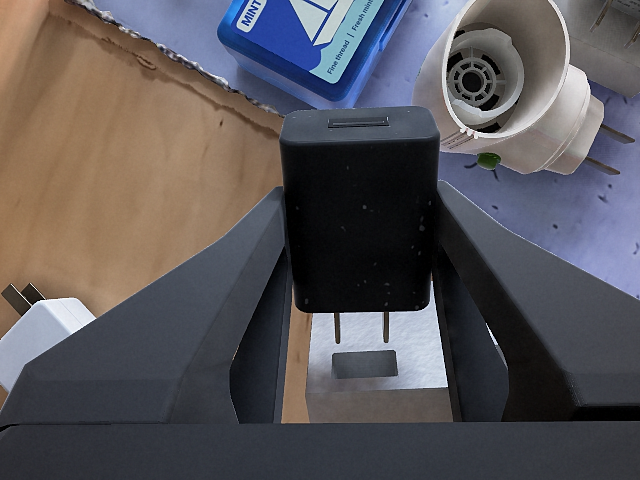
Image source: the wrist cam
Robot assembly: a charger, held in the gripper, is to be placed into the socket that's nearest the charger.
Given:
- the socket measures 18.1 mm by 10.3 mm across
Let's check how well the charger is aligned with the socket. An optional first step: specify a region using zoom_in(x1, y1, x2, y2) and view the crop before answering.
zoom_in(230, 180, 500, 450)
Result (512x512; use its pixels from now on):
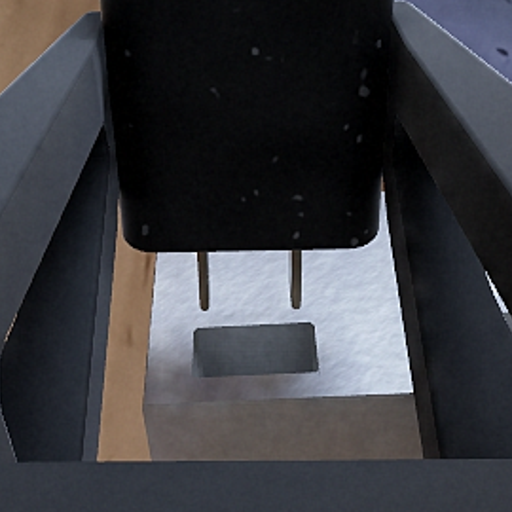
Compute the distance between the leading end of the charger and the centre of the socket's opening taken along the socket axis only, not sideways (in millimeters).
10.7 mm
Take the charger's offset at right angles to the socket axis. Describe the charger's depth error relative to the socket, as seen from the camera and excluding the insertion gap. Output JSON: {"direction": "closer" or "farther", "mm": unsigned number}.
{"direction": "closer", "mm": 0.7}
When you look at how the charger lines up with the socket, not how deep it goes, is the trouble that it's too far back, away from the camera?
No
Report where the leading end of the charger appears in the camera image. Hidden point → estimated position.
[249, 296]
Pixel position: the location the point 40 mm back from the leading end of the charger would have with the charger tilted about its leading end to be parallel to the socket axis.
[226, 45]
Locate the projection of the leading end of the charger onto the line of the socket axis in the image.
[249, 293]
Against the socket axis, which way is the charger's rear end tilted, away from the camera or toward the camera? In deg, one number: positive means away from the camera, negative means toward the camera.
-0.5
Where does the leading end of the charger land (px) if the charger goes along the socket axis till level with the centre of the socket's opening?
[254, 352]
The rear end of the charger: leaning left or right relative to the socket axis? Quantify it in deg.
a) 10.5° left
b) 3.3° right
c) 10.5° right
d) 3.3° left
b
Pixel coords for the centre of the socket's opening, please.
[254, 349]
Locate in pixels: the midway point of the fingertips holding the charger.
[245, 46]
